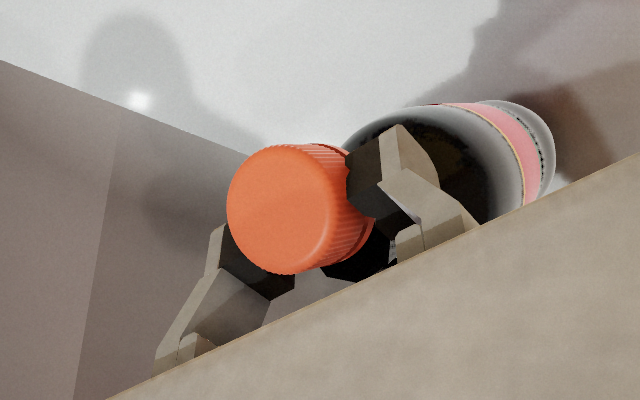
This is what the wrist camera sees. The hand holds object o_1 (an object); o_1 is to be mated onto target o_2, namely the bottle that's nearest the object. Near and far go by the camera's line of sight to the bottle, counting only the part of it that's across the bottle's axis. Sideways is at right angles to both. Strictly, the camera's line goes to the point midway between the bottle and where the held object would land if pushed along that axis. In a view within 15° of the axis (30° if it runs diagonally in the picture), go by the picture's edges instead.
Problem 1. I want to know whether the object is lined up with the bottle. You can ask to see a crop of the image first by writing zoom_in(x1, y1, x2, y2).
zoom_in(230, 60, 540, 370)
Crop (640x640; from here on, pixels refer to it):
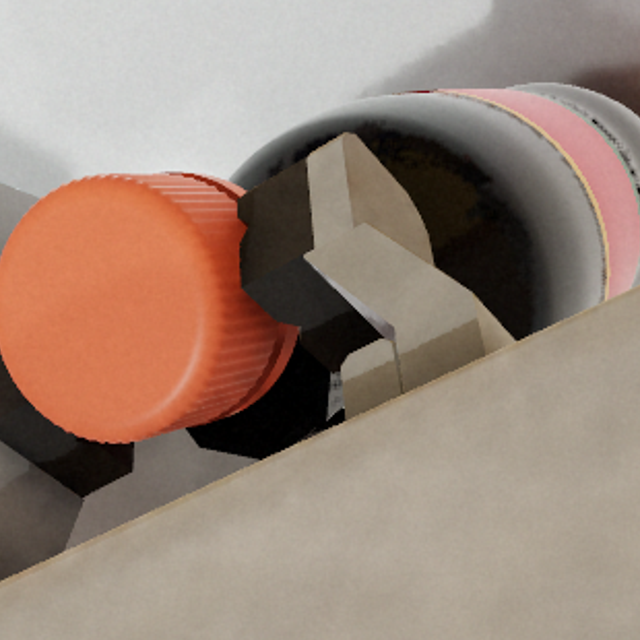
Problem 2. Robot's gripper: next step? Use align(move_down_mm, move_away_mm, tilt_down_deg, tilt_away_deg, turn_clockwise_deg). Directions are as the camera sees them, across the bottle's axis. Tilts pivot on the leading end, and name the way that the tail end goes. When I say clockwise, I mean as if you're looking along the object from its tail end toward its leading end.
align(10.1, -1.3, 6, 0, 0)
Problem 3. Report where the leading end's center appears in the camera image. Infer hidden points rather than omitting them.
x=187, y=297
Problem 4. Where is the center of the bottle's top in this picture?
x=241, y=364
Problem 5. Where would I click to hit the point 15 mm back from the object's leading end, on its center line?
x=126, y=306
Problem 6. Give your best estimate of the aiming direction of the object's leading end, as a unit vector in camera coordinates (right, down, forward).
[0.46, -0.06, 0.89]
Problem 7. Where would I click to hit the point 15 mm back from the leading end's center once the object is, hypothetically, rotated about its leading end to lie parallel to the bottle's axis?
x=130, y=319
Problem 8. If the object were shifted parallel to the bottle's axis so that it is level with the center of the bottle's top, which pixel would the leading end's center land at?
x=198, y=293
